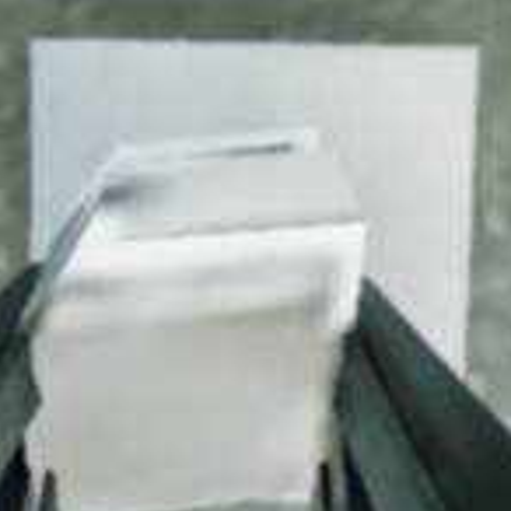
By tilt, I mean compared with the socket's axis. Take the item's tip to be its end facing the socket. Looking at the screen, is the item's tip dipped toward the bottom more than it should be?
No
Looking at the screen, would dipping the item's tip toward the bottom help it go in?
Yes
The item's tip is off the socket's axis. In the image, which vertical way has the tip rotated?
Up
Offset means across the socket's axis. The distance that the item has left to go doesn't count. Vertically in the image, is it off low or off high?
High
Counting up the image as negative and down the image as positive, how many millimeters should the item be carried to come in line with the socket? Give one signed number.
+5.6 mm
